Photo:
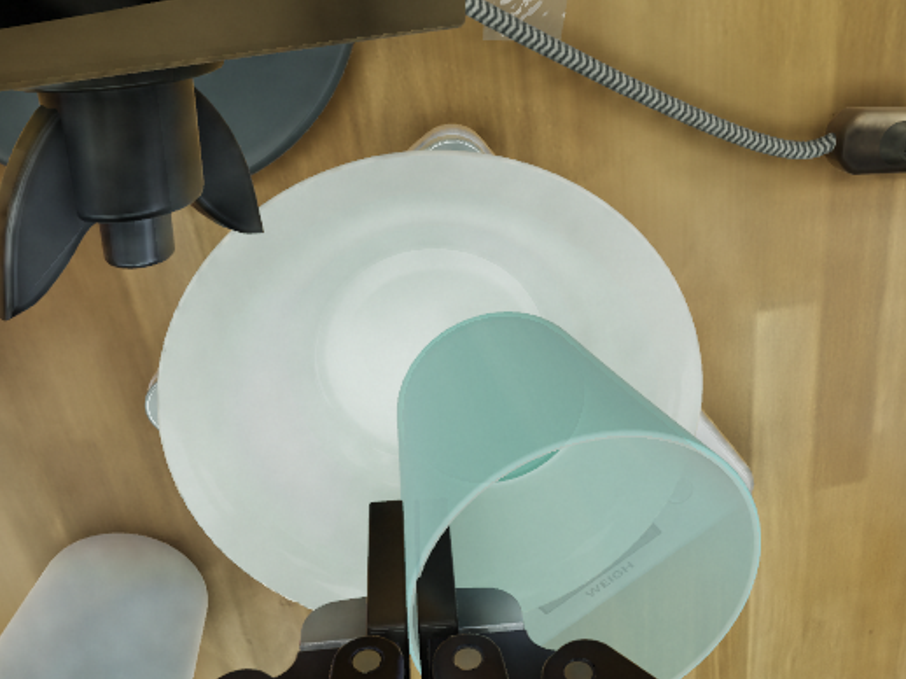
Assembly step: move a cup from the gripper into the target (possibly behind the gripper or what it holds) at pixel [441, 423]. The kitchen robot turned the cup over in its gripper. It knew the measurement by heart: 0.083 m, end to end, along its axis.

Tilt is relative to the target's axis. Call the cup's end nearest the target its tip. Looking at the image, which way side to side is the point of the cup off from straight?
Left
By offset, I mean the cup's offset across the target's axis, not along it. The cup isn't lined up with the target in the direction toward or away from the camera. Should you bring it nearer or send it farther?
Farther
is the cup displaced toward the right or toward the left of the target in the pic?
toward the right
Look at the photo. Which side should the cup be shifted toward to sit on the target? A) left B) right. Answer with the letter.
A
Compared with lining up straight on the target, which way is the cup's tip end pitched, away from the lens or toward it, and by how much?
Toward the lens, 2°
